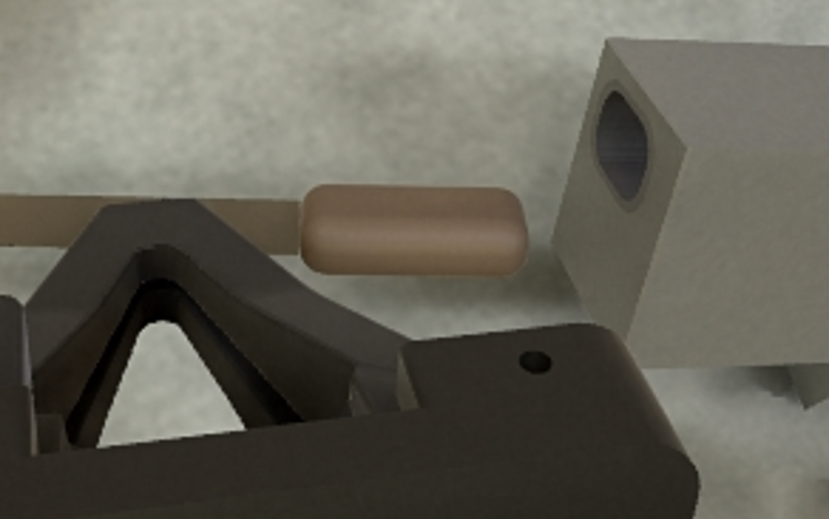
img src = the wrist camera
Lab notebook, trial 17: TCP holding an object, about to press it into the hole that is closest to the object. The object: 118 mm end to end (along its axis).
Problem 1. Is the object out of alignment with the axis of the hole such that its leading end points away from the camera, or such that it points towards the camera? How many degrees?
Towards, 13°
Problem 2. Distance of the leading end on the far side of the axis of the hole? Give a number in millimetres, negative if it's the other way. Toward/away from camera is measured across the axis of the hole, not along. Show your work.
Leading end at [526, 232], hole at [621, 145]
Gap along the axis ≈ 7.7 mm
Pushed straight in, it lands at [574, 232]
Its miss has a component of 46.8 px away from the camera
Scale that way ≈ 2.98 px/mm
Offset = 46.8 / 2.98 = 15.7 mm
Final answer: 15.7
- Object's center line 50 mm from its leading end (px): [181, 225]
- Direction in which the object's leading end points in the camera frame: [1.00, 0.03, 0.06]
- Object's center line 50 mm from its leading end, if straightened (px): [182, 234]
